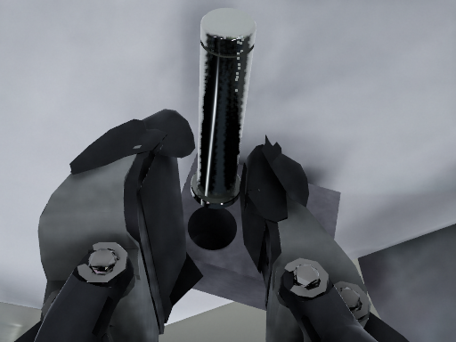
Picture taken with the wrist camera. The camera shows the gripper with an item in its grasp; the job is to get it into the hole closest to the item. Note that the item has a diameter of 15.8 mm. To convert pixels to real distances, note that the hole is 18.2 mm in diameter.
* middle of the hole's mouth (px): (212, 227)
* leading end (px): (215, 189)
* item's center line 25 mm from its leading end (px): (220, 133)
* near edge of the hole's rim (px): (209, 250)
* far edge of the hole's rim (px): (215, 205)
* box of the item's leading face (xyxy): [190, 170, 240, 209]
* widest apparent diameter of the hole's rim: 49 px
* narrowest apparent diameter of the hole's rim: 45 px
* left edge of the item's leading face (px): (191, 186)
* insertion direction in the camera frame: [-0.09, 0.54, 0.84]
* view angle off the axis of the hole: 25.6°
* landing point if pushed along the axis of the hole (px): (211, 226)
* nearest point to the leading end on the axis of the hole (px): (217, 189)

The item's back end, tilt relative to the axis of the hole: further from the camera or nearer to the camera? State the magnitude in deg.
6.6° further

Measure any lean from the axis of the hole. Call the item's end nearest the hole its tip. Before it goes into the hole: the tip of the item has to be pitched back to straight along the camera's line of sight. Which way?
Away from the lens

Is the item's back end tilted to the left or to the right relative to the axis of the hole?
left

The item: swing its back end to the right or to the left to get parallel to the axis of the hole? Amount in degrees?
1.8° right
